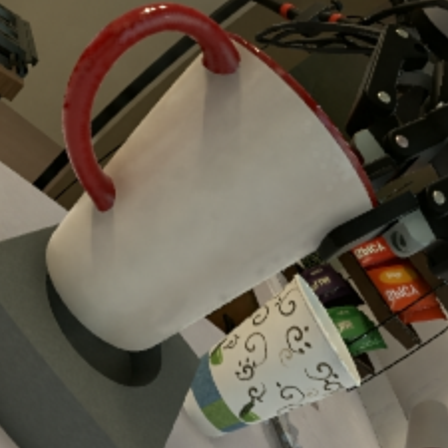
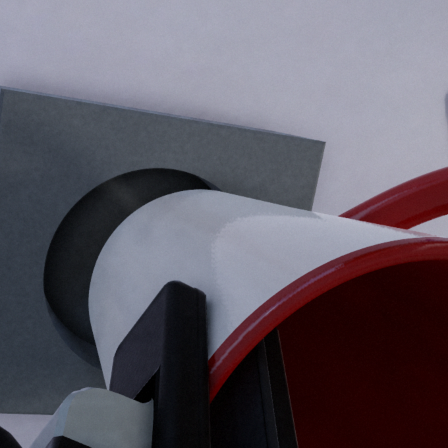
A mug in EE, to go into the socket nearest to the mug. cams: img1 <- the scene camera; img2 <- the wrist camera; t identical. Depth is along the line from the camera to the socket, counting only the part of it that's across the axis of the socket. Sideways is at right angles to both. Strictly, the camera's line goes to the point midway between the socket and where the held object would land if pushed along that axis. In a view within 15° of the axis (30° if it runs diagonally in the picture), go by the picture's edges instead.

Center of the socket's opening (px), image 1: (109, 315)
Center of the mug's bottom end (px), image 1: (105, 288)
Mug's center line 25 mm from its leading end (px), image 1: (144, 253)
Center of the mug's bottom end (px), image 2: (190, 290)
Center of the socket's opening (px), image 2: (154, 276)
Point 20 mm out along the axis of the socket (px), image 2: (170, 296)
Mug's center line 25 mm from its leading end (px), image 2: (218, 318)
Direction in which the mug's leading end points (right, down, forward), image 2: [-0.28, -0.20, 0.94]
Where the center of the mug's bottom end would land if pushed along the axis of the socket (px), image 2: (184, 284)
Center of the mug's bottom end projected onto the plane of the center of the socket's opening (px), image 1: (96, 295)

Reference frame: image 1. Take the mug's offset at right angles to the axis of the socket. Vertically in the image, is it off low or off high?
High

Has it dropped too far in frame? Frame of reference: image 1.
No

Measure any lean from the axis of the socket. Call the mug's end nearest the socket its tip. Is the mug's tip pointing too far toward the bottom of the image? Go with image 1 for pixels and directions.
Yes

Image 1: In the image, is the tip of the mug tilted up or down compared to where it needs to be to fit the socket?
down
